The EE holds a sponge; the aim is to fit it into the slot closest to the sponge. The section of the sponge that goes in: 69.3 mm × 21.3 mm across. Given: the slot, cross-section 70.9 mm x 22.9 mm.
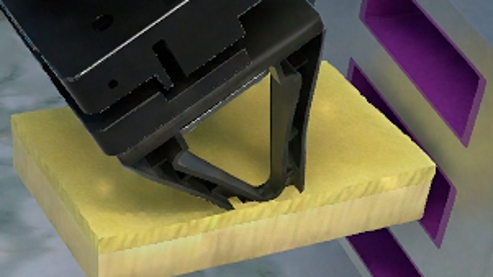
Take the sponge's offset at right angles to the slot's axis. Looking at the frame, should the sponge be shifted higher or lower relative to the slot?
Lower

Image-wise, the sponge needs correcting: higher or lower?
Lower
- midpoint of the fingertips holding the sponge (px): (239, 166)
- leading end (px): (374, 136)
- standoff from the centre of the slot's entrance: 5.5 mm
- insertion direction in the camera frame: [0.91, -0.17, 0.38]
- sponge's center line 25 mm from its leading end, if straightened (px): (306, 145)
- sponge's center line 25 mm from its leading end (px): (310, 148)
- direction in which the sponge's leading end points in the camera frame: [0.87, -0.22, 0.45]
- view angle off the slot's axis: 62°
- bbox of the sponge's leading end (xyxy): [318, 58, 437, 219]
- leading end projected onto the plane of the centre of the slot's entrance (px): (389, 134)

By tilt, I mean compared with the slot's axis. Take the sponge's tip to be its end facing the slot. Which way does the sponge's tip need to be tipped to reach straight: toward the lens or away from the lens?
Toward the lens, by 5°.

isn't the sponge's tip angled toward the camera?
no
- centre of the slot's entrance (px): (394, 149)

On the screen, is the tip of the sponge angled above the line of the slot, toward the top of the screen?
Yes

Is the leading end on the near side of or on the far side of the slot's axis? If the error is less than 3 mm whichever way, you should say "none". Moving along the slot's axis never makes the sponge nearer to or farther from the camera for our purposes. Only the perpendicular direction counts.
none

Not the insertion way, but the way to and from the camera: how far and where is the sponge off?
1.9 mm too far from the camera
